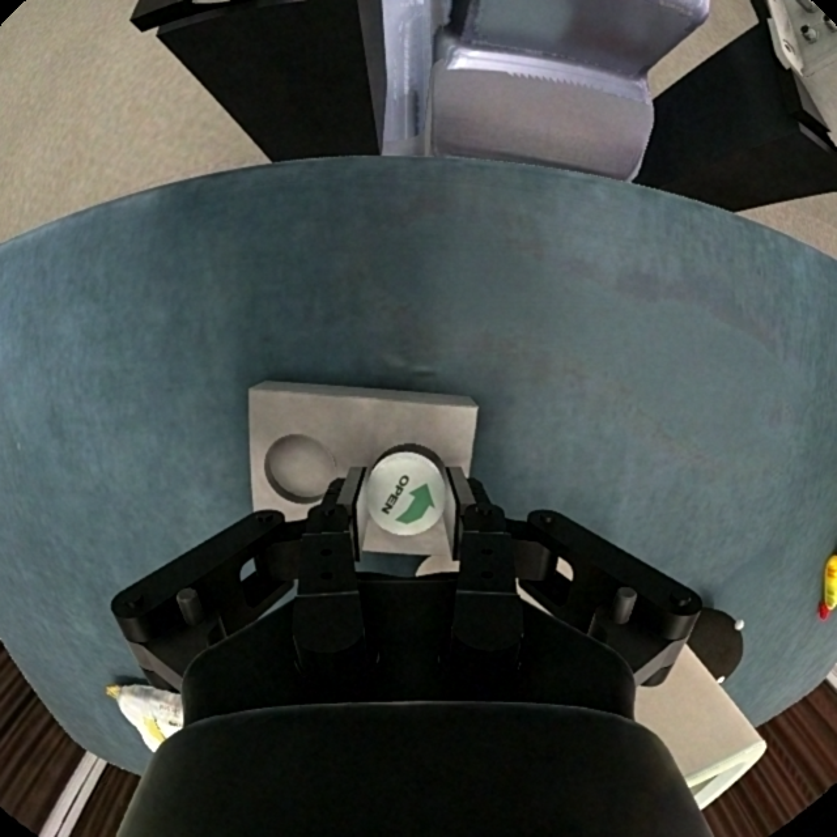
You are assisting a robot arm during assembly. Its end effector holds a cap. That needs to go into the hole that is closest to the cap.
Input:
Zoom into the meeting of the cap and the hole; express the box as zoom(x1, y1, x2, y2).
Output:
zoom(340, 390, 480, 530)
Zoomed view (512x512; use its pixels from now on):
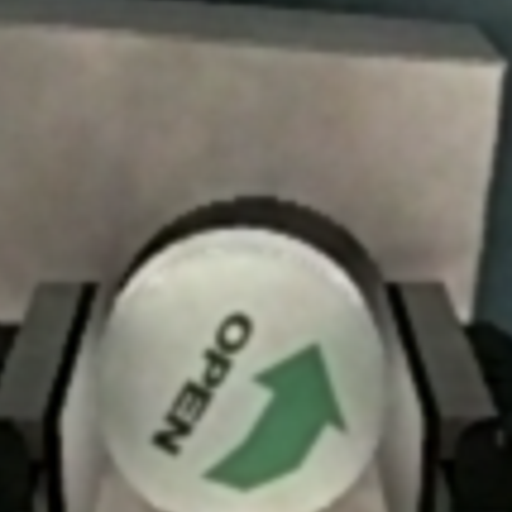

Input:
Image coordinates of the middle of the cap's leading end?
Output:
[240, 366]

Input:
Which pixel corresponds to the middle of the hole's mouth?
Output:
[253, 330]

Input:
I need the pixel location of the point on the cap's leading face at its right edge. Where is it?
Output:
[380, 362]

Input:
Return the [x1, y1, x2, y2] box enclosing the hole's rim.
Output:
[114, 197, 392, 452]

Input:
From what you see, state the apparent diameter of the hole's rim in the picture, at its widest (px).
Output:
279

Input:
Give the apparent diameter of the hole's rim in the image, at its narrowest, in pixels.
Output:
255

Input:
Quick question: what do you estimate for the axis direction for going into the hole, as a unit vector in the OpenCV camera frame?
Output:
[-0.04, -0.24, 0.97]

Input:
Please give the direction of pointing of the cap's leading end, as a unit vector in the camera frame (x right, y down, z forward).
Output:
[-0.04, -0.03, 1.00]

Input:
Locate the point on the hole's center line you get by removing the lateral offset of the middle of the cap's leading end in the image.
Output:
[255, 387]

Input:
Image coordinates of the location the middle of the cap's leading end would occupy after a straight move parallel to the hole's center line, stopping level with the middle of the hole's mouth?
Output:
[239, 310]

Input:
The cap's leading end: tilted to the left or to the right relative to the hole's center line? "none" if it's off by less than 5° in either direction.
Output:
none

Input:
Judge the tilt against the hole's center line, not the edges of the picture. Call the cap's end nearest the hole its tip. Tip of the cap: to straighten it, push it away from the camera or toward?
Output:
Toward

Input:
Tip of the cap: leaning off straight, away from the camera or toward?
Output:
Away

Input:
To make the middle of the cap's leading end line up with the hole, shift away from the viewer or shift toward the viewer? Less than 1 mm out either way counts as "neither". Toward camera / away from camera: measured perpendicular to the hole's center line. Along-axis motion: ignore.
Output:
Away

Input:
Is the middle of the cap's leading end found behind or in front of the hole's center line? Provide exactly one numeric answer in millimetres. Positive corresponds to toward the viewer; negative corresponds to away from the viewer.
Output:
3
